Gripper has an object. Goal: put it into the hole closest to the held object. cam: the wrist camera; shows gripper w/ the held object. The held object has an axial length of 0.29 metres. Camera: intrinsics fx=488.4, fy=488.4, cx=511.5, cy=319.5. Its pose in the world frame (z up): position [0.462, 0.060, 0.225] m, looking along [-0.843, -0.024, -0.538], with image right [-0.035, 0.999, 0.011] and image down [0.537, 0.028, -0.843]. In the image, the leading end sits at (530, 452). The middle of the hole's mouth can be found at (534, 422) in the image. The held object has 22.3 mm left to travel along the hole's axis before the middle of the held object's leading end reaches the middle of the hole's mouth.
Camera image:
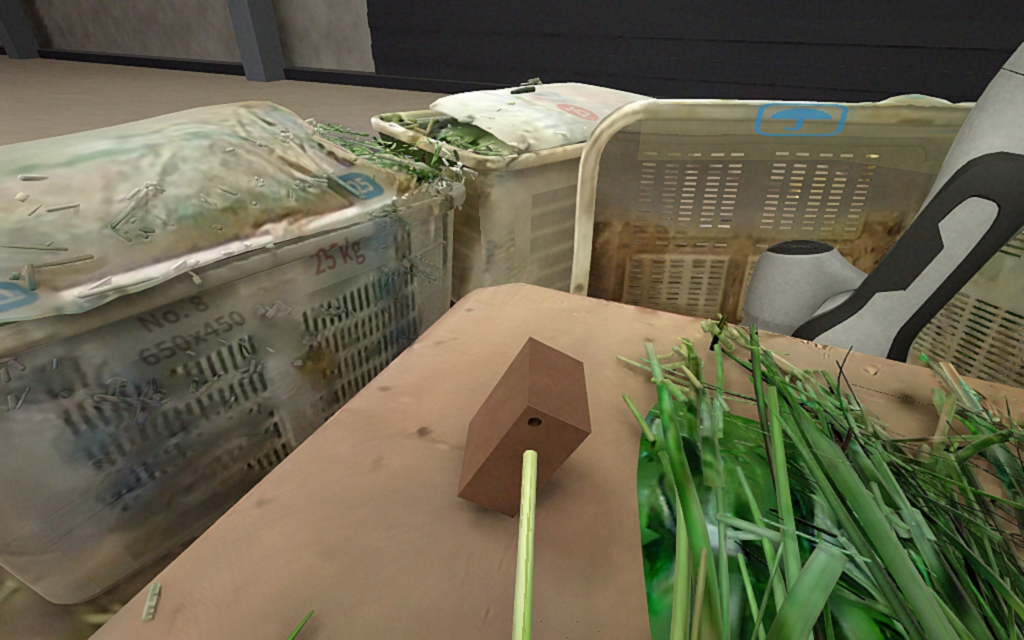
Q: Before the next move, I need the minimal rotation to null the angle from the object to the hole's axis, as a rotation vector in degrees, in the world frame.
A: [0, 1, 1]

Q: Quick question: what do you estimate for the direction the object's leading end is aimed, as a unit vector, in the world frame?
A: [-1.00, 0.03, -0.01]

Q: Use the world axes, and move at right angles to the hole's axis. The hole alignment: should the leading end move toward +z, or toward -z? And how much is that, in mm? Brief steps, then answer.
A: Move to the right ≈ 1.4 mm, along [0.01, 1.00, 0.02]
Move away from the viewer ≈ 7.2 mm, along [0.00, 0.02, -1.00]
z: 1.4 × 0.02 + 7.2 × -1.0 = -7.2 mm
=> -z, 7.2 mm

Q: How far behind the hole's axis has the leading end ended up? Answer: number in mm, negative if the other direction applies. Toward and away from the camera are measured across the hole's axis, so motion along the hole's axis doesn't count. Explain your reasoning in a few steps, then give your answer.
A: Leading end at (530, 452), hole at (534, 422)
Gap along the axis ≈ 22.3 mm
Pushed straight in, it lands at (531, 408)
Its miss has a component of 13.5 px toward the viewer
Scale that way ≈ 1.86 px/mm
Offset = 13.5 / 1.86 = 7.3 mm
=> -7.3
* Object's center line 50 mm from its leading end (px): (524, 592)
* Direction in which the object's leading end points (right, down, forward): [0.07, -0.52, 0.85]
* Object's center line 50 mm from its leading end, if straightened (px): (527, 594)
